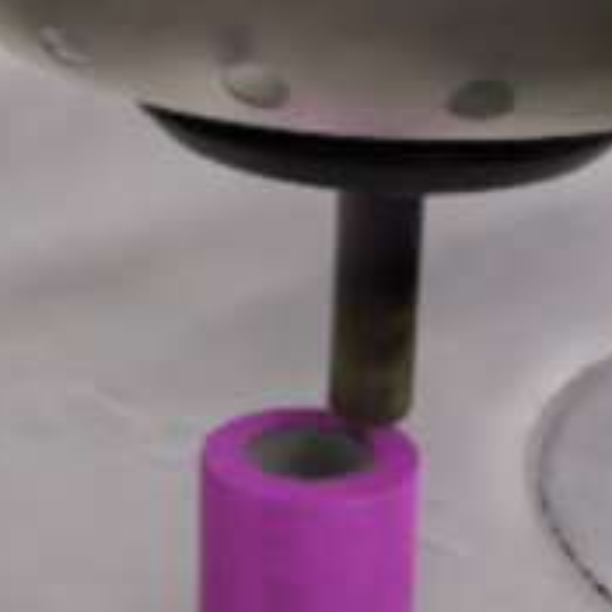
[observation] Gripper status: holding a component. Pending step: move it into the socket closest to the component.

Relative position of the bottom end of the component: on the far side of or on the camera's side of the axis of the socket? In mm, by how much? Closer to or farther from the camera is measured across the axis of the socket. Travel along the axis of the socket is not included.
Far side, 4.6 mm

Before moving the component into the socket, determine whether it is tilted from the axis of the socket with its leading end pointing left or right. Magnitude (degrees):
Left, 1°
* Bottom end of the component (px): (368, 416)
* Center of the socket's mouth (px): (310, 452)
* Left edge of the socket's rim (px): (252, 450)
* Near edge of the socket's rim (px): (308, 478)
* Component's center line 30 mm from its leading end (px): (388, 50)
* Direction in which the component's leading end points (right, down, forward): [-0.03, 0.95, 0.32]
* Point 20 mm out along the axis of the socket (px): (318, 208)
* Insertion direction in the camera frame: [-0.02, 0.95, 0.31]
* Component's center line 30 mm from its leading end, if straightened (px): (383, 50)
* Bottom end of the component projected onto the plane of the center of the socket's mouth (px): (368, 429)
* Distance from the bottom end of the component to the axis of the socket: 6.4 mm
